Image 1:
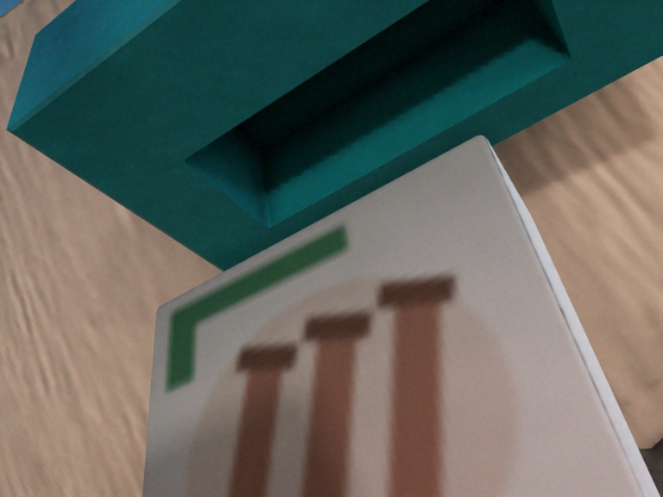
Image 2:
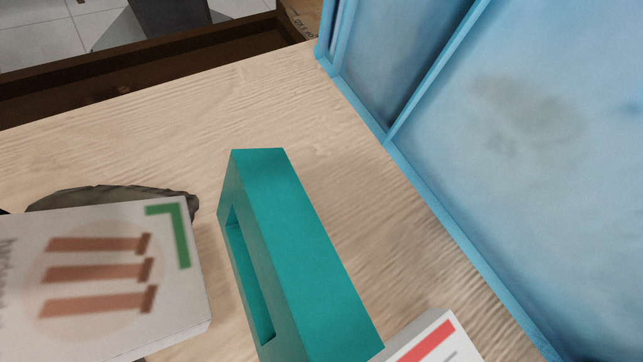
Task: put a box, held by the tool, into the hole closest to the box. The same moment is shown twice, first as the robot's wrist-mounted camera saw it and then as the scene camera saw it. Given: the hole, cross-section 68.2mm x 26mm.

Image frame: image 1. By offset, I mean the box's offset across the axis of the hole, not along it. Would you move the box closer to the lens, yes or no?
Yes

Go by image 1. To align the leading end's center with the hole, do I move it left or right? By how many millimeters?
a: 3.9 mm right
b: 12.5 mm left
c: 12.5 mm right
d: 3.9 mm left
c

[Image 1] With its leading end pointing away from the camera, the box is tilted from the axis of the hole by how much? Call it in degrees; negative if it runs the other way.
0
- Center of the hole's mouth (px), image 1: [372, 111]
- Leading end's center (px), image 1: [337, 262]
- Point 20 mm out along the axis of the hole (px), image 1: [395, 189]
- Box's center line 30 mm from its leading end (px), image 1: [365, 417]
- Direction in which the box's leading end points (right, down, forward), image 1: [-0.14, -0.77, 0.62]
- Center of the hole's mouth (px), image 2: [245, 271]
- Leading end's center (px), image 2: [195, 259]
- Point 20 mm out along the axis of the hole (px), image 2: [204, 284]
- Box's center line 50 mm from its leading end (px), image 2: [62, 293]
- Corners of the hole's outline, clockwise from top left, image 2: [232, 203], [276, 335], [261, 347], [224, 227]
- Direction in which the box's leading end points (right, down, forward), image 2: [0.80, -0.10, 0.59]
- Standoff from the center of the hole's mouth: 19.6 mm
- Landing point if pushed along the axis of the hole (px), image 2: [233, 249]
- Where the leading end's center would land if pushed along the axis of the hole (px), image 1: [323, 186]

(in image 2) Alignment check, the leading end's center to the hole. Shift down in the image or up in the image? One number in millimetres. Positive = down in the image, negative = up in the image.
13.1

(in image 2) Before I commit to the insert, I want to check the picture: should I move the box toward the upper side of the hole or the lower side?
Move it toward the lower side in the picture.
